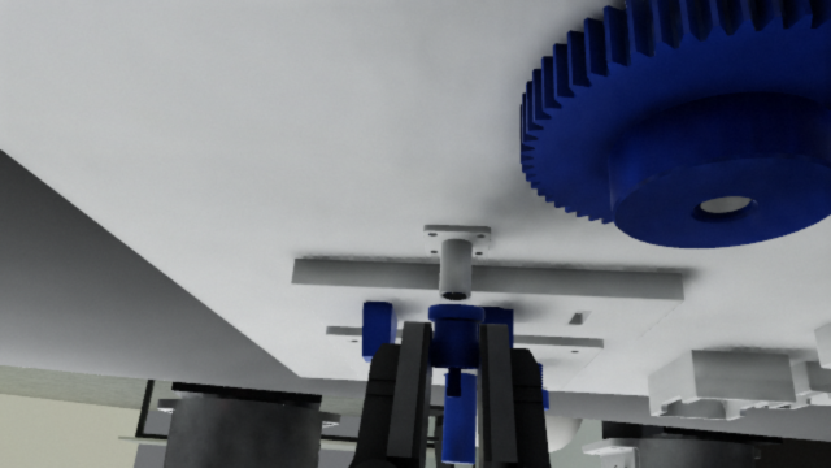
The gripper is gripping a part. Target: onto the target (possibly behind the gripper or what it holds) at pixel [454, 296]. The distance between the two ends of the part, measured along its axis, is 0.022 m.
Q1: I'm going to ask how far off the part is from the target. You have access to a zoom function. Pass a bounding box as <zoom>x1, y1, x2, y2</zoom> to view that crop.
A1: <zoom>360, 278, 550, 468</zoom>
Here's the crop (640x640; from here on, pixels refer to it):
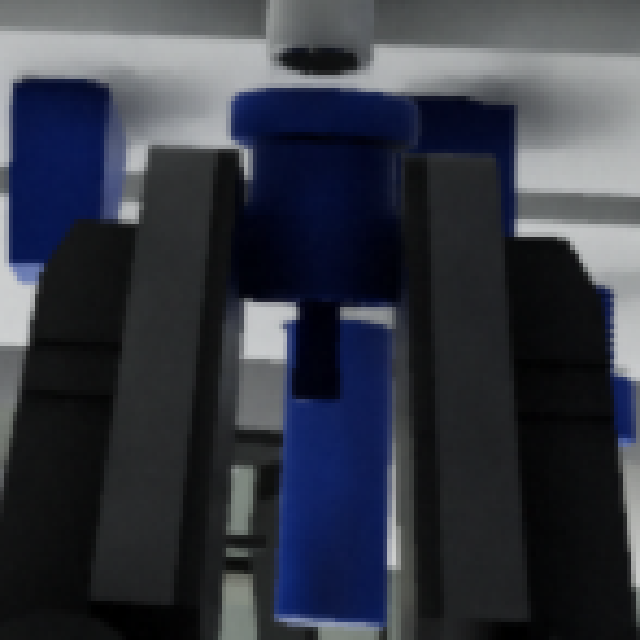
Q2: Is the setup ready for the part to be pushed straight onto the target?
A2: No. Tilt the part's tail end 9° to the near side, pivoting on its leading end. Then guide it straight on.
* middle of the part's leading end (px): (324, 99)
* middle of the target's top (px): (319, 62)
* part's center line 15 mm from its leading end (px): (318, 300)
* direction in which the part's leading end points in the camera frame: [0.04, -0.97, 0.25]
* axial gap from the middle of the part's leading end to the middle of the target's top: 2.9 mm
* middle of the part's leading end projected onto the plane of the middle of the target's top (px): (325, 62)
